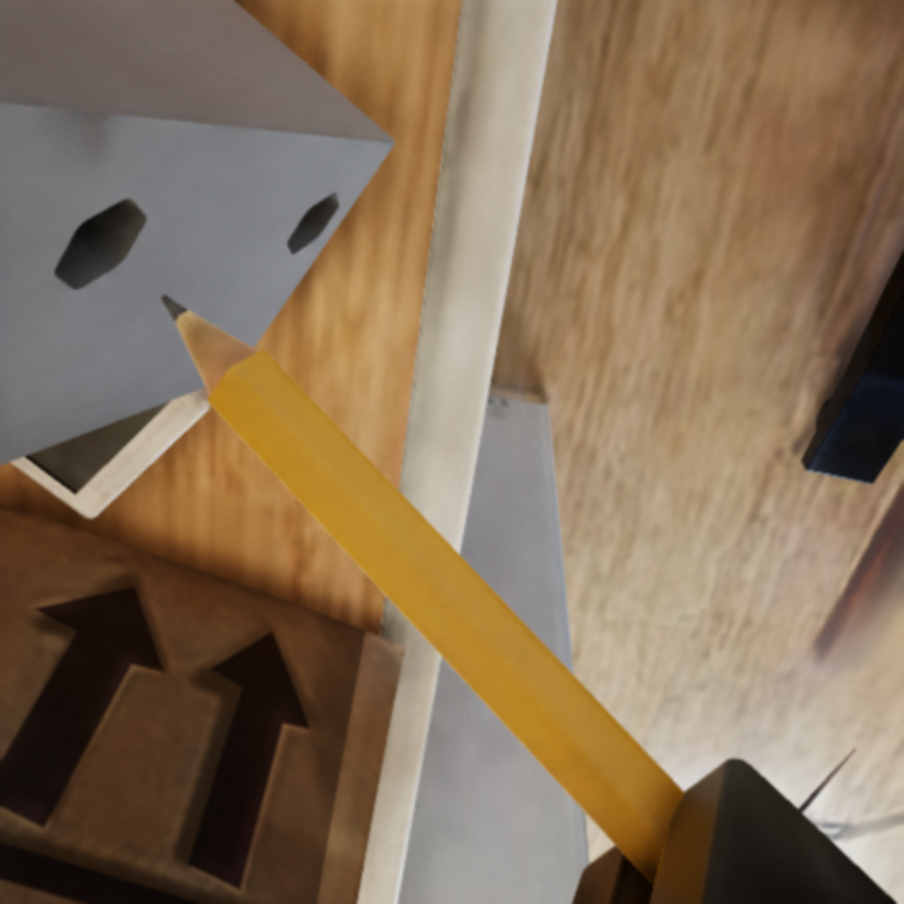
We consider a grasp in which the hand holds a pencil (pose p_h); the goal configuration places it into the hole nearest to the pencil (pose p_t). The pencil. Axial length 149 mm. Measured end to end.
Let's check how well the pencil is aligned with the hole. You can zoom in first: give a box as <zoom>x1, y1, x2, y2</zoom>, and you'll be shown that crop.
<zoom>0, 30, 490, 520</zoom>
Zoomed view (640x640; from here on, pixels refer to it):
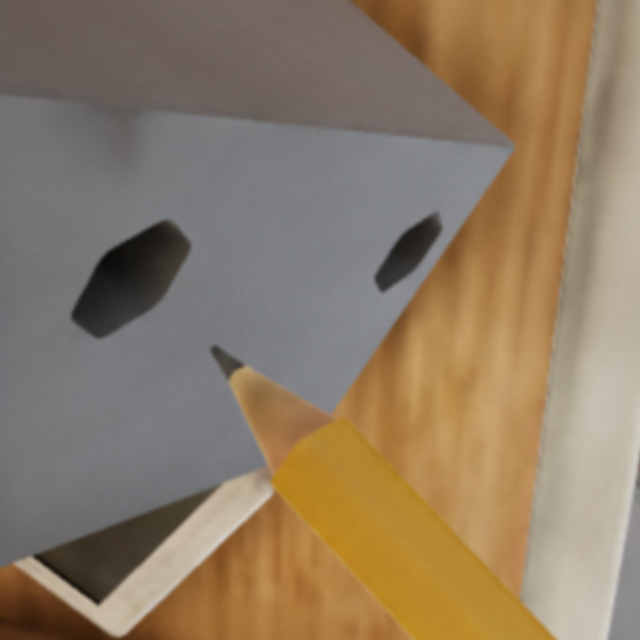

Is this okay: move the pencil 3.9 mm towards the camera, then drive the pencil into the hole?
No. That move goes the wrong way. Tilt the pencil's tail end 5.0° up in the image and 6.8° away from the camera, pivoting on its leading end. Shift the pencil 3.9 mm away from the camera. Then push it straight in.

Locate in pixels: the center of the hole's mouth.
(133,280)

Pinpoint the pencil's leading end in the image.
(212,347)

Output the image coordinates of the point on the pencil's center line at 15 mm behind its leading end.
(342,487)

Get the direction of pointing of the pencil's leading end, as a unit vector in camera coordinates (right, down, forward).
[-0.68, -0.71, 0.17]

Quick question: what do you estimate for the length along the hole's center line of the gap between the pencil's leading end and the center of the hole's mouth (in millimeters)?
9.8

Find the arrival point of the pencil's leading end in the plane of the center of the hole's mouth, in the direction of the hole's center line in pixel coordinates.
(117,261)
